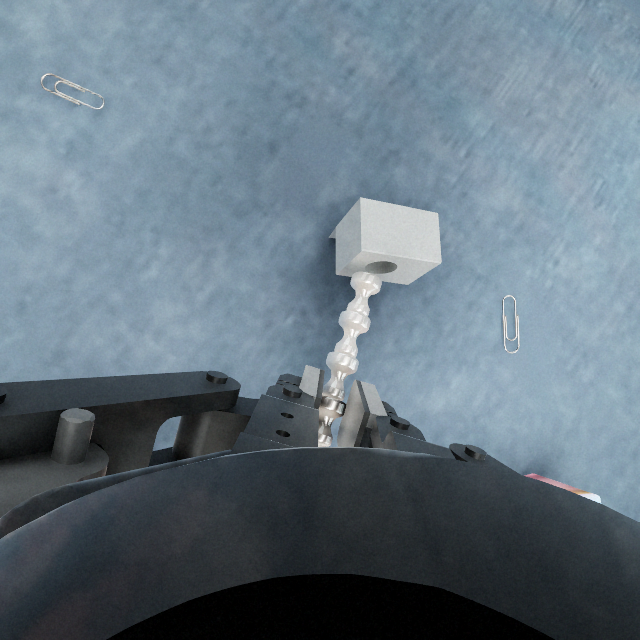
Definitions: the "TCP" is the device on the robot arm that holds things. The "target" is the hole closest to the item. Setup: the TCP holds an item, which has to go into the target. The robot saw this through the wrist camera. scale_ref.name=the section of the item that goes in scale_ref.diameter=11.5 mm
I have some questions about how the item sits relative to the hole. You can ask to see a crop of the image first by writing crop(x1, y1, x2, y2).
crop(300, 240, 470, 410)
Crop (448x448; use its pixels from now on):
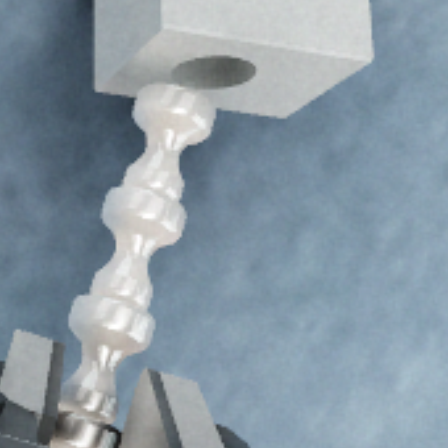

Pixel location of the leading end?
(178, 99)

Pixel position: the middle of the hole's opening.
(213, 73)

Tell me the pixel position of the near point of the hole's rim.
(213, 55)

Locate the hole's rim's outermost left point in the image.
(170, 74)

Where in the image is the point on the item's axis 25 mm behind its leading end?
(131, 260)

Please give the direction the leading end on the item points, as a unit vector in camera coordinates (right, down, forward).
[0.29, -0.91, 0.29]

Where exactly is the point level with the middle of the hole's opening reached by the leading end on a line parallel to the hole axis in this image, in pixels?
(177, 77)

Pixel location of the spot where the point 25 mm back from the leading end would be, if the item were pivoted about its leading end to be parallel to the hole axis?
(182, 268)

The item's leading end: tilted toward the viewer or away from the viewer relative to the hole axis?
away

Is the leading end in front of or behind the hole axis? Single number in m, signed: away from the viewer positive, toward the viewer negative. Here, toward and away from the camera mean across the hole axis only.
+0.0011

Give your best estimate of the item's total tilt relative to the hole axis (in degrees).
16.5°
